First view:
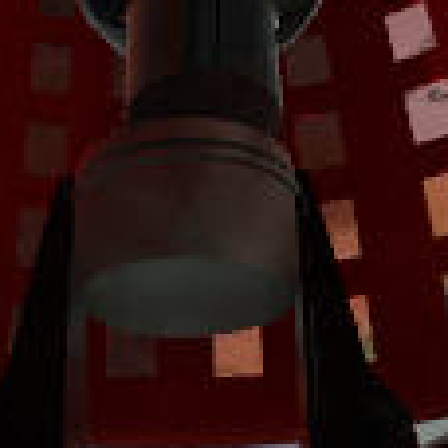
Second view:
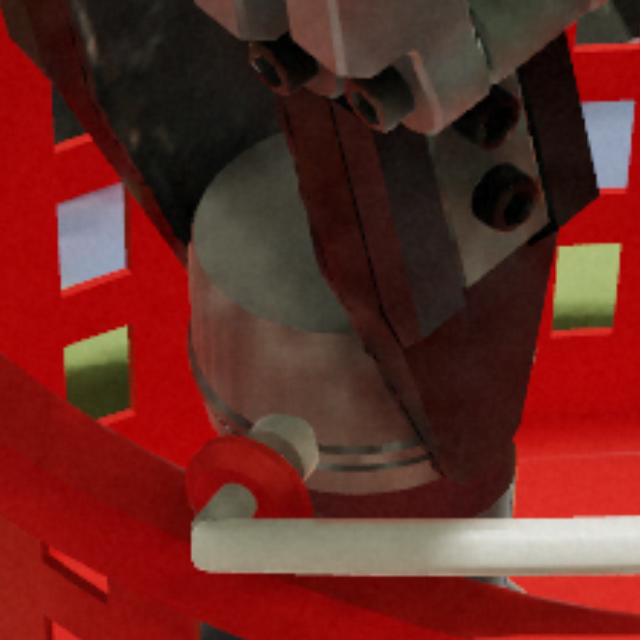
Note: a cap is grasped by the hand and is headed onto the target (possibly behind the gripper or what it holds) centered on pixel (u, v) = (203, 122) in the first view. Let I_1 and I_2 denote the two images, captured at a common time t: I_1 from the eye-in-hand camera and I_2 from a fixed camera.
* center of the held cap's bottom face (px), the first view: [185, 170]
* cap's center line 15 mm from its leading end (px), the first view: [186, 274]
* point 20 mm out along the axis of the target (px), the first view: [205, 246]
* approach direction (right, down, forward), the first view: [0.02, -0.84, 0.55]
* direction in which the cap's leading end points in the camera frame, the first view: [0.01, -0.90, 0.43]
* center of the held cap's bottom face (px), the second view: [365, 381]
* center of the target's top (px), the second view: [393, 452]
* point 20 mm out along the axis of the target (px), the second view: [404, 271]
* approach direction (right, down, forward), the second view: [-0.04, 0.79, 0.62]
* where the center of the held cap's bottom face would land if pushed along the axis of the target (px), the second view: [361, 444]
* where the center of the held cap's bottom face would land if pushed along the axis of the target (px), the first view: [185, 129]

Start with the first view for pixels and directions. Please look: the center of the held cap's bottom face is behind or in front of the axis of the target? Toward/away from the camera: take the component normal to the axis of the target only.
behind

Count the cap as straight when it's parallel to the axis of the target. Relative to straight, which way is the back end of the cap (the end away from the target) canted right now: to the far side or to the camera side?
Far side
